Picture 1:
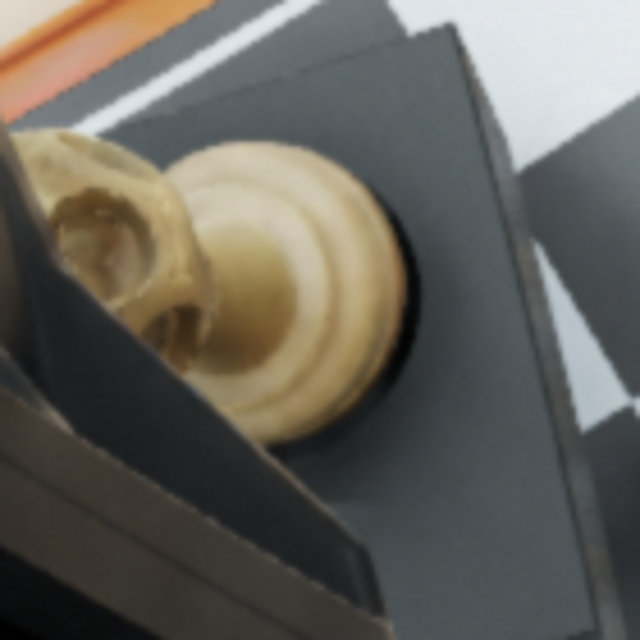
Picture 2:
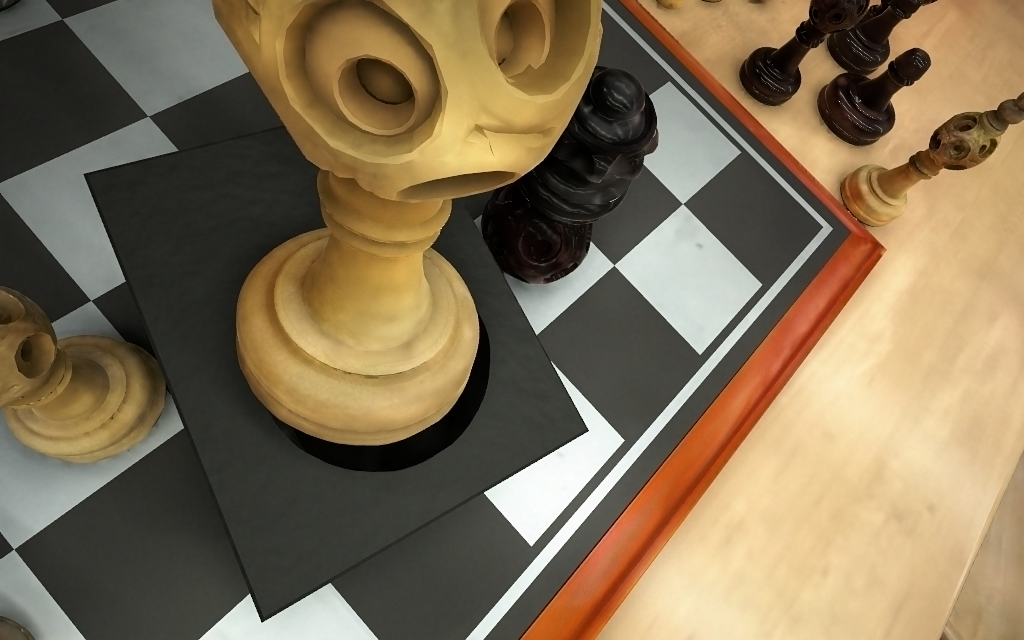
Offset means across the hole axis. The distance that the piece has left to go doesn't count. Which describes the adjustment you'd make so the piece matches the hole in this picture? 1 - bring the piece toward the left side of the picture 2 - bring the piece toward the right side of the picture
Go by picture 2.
2
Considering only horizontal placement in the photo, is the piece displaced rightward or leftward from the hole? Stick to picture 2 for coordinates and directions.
It's displaced leftward.
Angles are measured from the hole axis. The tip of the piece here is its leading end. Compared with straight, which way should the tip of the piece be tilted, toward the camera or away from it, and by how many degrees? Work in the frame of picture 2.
Away from the camera, 16°
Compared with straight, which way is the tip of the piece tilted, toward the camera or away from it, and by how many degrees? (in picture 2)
Toward the camera, 16°
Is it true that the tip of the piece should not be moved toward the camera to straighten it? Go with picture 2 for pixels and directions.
Yes
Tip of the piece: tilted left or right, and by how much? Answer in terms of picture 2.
Left by 6°
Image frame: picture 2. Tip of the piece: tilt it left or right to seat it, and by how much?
Right by 6°
